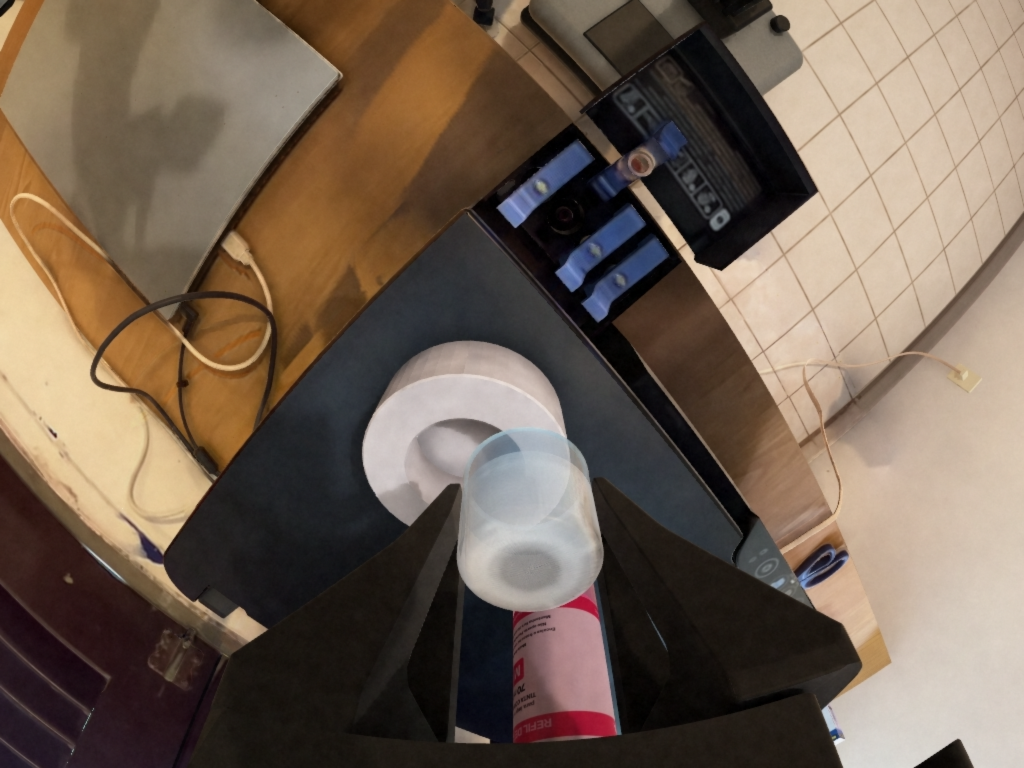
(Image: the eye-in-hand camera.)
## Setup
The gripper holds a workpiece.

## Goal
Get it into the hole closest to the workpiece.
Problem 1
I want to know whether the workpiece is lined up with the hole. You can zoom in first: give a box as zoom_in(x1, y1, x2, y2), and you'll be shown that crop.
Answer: zoom_in(320, 270, 680, 630)
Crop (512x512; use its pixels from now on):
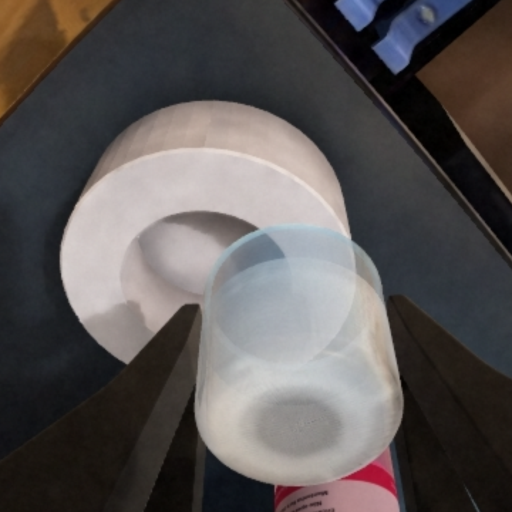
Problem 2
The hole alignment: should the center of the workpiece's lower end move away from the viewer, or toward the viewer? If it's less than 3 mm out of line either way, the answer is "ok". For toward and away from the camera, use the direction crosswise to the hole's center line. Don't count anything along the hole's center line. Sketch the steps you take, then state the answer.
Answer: Leading end at (293, 301), hole at (205, 285)
Gap along the axis ≈ 14.0 mm
Pushed straight in, it lands at (291, 260)
Its miss has a component of 29.6 px toward the viewer
Scale that way ≈ 3.7 px/mm
Offset = 29.6 / 3.7 = 8.0 mm
So: Away
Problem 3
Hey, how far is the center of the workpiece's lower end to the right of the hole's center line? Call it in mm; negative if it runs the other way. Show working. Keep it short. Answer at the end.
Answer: Leading end at (293, 301), hole at (205, 285)
Gap along the axis ≈ 14.0 mm
Pushed straight in, it lands at (291, 260)
Its miss has a component of 84.5 px to the right
Scale that way ≈ 4.59 px/mm
Offset = 84.5 / 4.59 = 18.4 mm
So: 18.4
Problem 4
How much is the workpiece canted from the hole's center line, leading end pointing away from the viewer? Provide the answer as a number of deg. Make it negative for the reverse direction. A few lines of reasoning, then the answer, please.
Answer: Leading end at (293, 301)
30 mm back along its center line: (299, 405)
If it were straight, that would be at (297, 414)
The difference has a component of 8.5 px toward the viewer
At about 4.12 px/mm, that's 8.5 / 4.12 = 2.1 mm
Its tail end leans asin(2.1 / 30) = 4° that way, so its leading end points away from the viewer
So: 4
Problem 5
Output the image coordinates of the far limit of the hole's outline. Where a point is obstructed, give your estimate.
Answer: (205, 349)
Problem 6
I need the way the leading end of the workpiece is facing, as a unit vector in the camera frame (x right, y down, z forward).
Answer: [-0.01, -0.38, 0.93]
